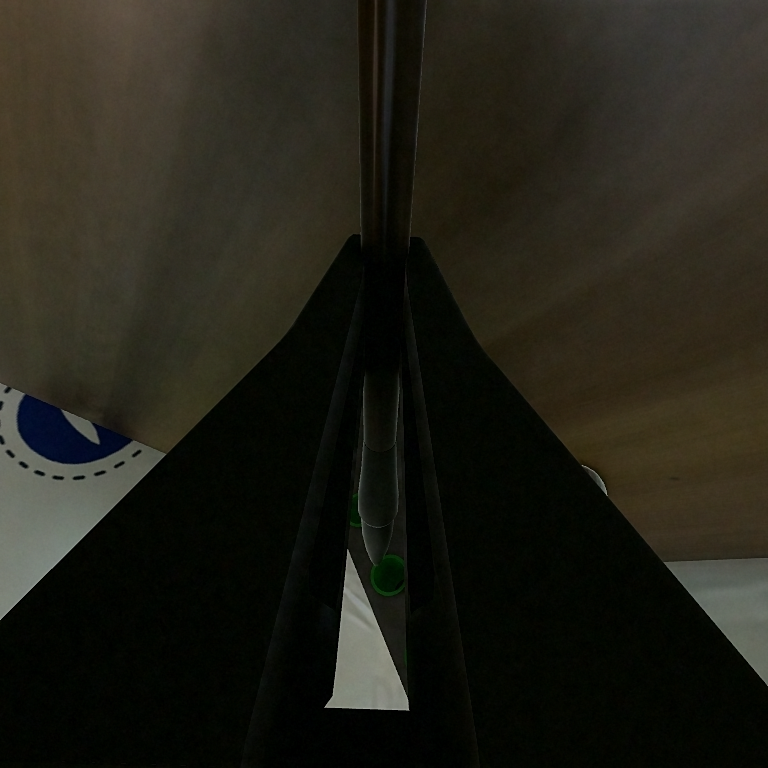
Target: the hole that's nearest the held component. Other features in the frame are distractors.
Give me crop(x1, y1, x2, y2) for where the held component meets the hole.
crop(310, 510, 420, 620)
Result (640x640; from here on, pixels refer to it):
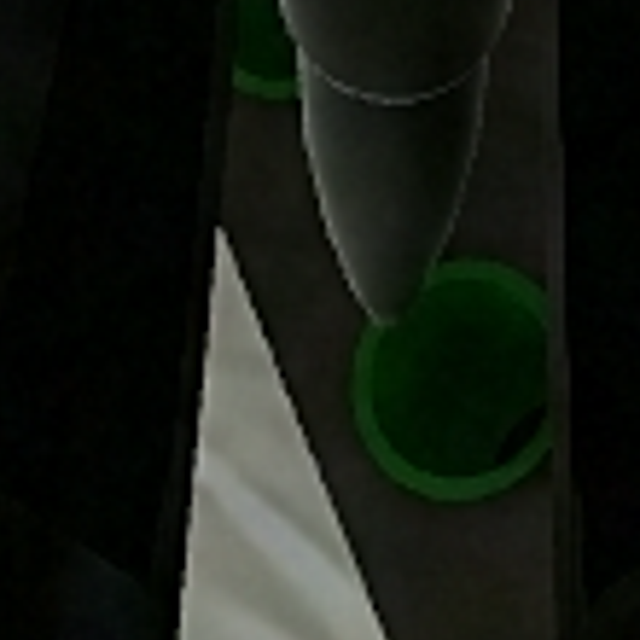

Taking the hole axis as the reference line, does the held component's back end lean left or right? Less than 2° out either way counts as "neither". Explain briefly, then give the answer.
Leading end at (386,315)
30 mm back along its center line: (392,81)
If it were straight, that would be at (225,157)
The difference has a component of 157.2 px right
At about 18.05 px/mm, that's 157.2 / 18.05 = 8.7 mm
Its back end leans asin(8.7 / 30) = 17° that way, so its leading end points left
Final answer: right

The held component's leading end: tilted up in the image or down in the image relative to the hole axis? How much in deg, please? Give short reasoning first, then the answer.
Leading end at (386,315)
30 mm back along its center line: (392,81)
If it were straight, that would be at (225,157)
The difference has a component of 71.1 px up in the image
At about 18.68 px/mm, that's 71.1 / 18.68 = 3.8 mm
Its back end leans asin(3.8 / 30) = 7° that way, so its leading end points down in the image
Final answer: down, 7°

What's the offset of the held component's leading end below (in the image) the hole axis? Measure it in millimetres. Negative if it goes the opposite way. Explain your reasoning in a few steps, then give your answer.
Leading end at (386,315), hole at (461,376)
Gap along the axis ≈ 16.0 mm
Pushed straight in, it lands at (455,383)
Its miss has a component of 6.4 px down in the image
Scale that way ≈ 15.89 px/mm
Offset = 6.4 / 15.89 = 0.4 mm
Final answer: 0.4
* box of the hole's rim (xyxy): [370, 279, 553, 478]
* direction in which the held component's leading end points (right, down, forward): [-0.02, 0.70, 0.71]
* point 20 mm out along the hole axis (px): (374,290)
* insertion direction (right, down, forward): [0.27, 0.58, 0.77]
